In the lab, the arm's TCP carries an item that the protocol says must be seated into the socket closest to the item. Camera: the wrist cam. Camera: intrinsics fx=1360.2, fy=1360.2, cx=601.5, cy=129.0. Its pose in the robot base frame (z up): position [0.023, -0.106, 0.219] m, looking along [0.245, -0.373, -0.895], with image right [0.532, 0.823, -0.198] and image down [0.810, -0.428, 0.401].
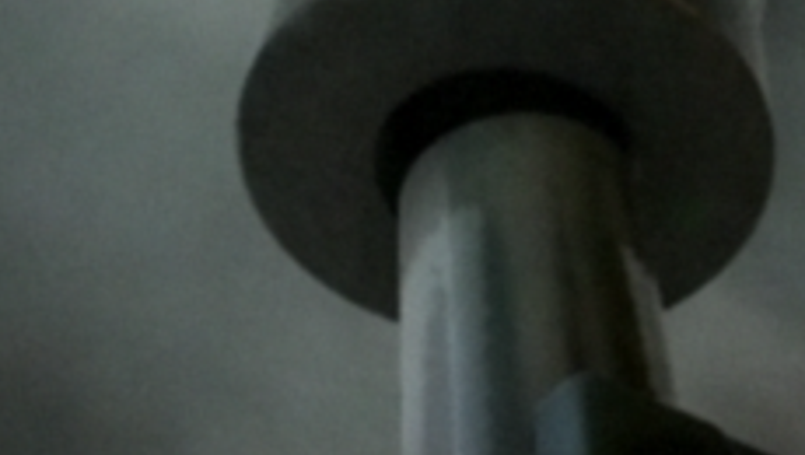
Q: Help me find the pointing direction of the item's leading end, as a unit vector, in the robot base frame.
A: [-0.42, -0.10, -0.90]
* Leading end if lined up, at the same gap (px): (504, 192)
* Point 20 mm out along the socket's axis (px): (497, 279)
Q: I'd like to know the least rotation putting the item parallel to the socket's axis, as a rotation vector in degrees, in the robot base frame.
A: [5, -5, -2]
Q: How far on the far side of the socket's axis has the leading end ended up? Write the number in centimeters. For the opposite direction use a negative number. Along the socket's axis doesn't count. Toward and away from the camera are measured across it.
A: +0.13
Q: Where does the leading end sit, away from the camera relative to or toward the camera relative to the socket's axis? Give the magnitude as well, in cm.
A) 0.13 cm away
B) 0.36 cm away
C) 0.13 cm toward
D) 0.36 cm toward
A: A
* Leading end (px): (519, 200)
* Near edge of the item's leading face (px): (526, 109)
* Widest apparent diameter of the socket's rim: 266 px
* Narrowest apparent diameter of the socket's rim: 195 px
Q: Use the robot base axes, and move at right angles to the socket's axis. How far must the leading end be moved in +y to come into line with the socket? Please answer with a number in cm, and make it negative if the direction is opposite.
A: -0.07
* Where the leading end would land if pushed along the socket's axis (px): (520, 180)
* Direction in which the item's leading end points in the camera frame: [-0.12, -0.66, 0.74]
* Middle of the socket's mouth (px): (506, 172)
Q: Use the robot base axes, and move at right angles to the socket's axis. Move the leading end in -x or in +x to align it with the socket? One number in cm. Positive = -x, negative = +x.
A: +0.21
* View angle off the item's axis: 44 degrees
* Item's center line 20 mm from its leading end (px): (531, 311)
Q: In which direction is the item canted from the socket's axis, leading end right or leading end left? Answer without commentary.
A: Left
